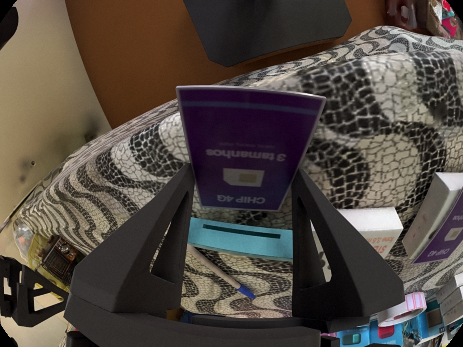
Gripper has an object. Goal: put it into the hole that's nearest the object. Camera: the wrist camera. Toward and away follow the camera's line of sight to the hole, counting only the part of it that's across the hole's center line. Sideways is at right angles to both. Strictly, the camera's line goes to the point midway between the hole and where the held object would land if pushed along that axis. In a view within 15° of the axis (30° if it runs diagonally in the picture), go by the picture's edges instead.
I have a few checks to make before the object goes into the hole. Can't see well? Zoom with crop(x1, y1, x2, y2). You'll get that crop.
crop(70, 20, 330, 280)
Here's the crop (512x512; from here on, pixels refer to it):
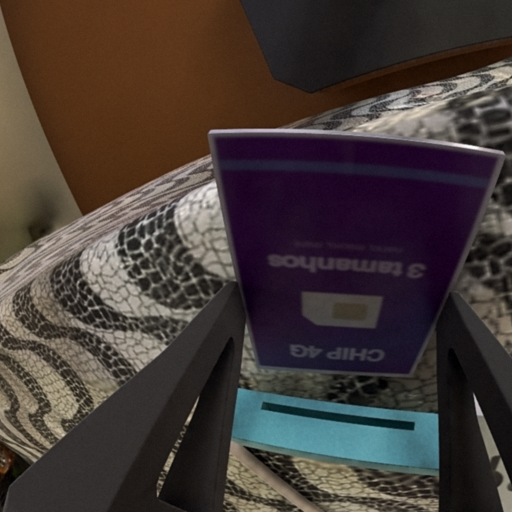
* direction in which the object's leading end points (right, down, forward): [-0.02, 0.61, 0.79]

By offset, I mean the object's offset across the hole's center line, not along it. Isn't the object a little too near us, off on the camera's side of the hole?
No

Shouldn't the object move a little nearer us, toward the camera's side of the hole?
Yes
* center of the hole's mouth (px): (335, 417)
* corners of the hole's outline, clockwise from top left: (262, 401), (414, 422), (413, 430), (260, 409)
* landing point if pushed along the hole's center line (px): (337, 377)

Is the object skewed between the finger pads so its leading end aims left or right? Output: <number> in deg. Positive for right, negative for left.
-1

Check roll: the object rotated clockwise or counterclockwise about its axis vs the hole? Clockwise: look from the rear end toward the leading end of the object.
counterclockwise

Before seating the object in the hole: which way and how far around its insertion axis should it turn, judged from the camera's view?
clockwise 8°
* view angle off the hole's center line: 16°
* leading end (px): (334, 371)

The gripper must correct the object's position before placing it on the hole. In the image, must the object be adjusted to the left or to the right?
To the left

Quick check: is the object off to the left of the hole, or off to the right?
It's off to the right.
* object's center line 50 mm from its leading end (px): (345, 282)

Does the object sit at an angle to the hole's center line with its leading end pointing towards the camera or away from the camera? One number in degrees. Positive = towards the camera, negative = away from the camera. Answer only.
1

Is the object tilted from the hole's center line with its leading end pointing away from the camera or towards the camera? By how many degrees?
towards, 1°

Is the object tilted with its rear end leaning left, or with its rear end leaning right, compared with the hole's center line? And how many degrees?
right, 14°
